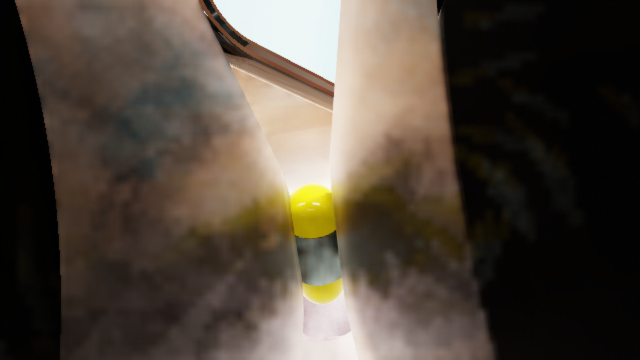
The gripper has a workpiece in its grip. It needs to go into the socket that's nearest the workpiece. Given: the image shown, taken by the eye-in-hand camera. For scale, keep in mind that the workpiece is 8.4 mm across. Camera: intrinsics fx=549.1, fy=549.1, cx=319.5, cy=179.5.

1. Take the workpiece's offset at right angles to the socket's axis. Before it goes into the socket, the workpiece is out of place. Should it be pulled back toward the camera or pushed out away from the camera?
Pushed out

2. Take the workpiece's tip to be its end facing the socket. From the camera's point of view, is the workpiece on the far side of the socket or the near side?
The near side
